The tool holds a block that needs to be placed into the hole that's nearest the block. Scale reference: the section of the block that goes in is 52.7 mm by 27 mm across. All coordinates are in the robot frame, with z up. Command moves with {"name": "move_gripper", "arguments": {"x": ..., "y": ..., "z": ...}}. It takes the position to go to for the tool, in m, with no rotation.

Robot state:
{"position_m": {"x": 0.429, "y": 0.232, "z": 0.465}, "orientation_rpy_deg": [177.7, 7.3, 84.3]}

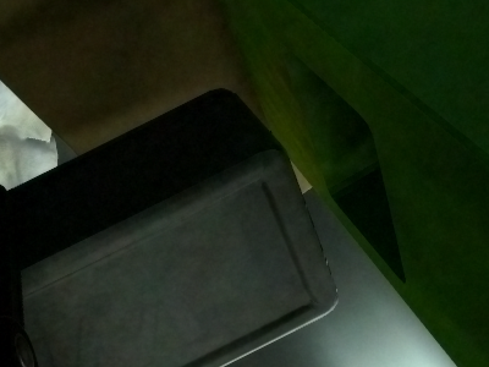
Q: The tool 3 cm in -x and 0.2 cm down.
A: {"name": "move_gripper", "arguments": {"x": 0.399, "y": 0.232, "z": 0.463}}
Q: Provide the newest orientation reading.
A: [177.7, 7.3, 84.3]
